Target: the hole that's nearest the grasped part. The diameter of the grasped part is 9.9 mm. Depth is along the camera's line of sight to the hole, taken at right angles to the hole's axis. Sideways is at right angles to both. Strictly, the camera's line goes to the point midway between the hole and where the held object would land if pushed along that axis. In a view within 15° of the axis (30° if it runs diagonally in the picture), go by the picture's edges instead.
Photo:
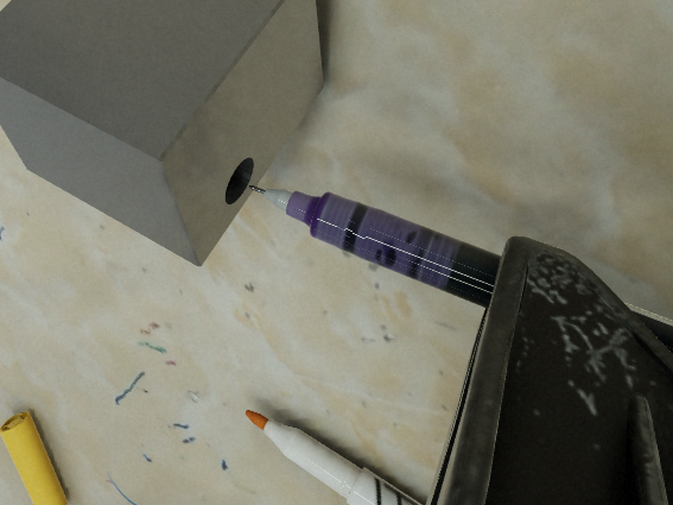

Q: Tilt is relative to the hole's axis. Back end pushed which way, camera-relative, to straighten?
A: Toward the camera.
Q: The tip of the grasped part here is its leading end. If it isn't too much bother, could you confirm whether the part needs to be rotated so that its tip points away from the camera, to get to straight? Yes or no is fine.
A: Yes
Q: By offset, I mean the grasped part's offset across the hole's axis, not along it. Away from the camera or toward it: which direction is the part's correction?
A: Away from the camera.
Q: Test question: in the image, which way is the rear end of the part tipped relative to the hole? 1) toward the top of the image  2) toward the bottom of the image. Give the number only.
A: 1
